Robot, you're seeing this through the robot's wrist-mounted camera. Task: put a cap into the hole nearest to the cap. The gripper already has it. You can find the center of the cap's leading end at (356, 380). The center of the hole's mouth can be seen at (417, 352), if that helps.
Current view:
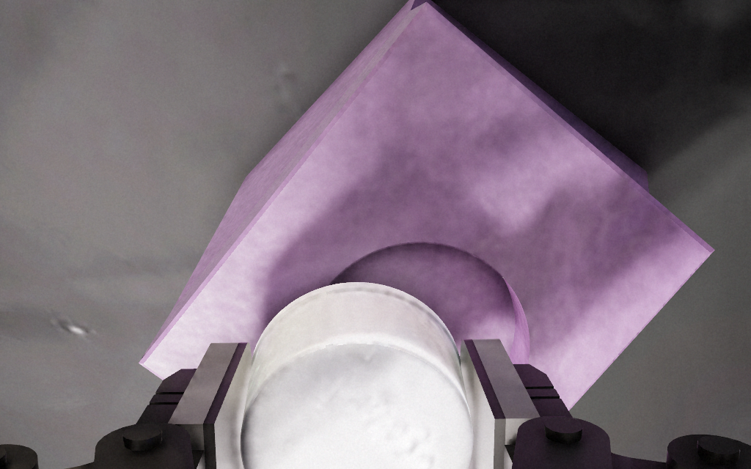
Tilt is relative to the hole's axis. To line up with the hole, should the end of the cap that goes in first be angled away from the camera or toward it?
away
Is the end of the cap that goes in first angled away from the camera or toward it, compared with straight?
toward
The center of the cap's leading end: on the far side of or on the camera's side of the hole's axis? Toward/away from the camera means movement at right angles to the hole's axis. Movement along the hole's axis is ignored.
Far side
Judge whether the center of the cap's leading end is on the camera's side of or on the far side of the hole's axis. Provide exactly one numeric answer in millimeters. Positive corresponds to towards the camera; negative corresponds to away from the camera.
-1.1
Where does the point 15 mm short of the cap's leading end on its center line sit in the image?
(357, 421)
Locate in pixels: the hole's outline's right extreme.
(529, 334)
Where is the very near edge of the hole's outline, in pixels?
(400, 243)
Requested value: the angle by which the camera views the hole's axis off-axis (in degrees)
22
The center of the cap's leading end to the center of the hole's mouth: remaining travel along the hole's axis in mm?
6.3 mm
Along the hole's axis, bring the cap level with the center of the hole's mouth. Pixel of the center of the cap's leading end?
(355, 367)
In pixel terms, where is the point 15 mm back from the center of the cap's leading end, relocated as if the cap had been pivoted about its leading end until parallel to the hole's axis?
(358, 413)
